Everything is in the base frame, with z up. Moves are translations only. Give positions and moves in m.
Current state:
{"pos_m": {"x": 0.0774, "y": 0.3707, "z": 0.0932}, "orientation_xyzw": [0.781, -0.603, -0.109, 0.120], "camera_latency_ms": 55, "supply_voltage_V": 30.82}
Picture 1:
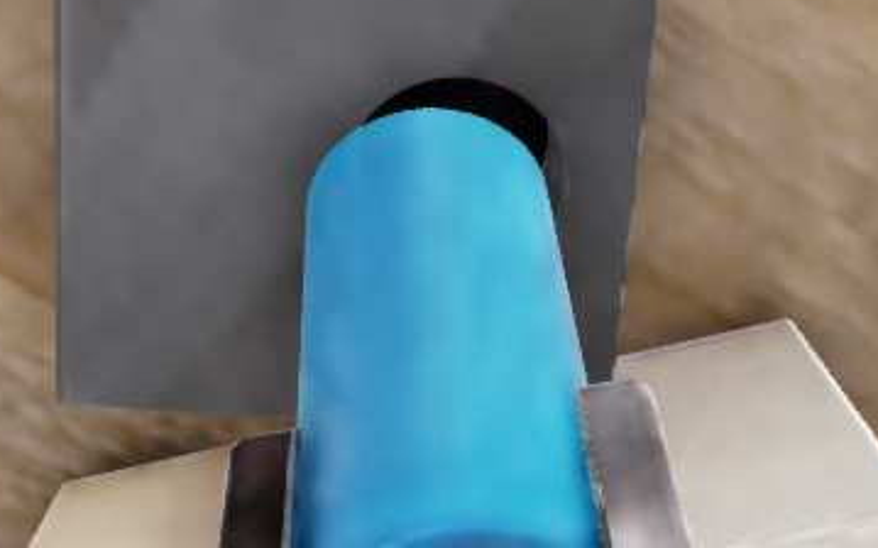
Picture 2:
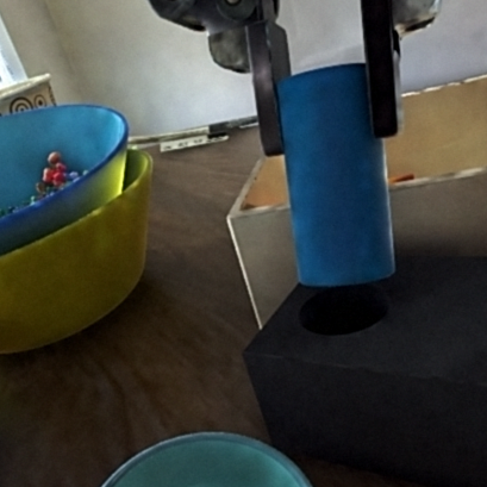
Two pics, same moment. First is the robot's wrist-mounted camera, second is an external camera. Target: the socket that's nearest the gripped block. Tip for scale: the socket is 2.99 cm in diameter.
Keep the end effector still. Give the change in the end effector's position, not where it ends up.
{"x": 0.0000, "y": 0.0000, "z": 0.0000}

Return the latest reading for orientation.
[0.781, -0.603, -0.109, 0.120]
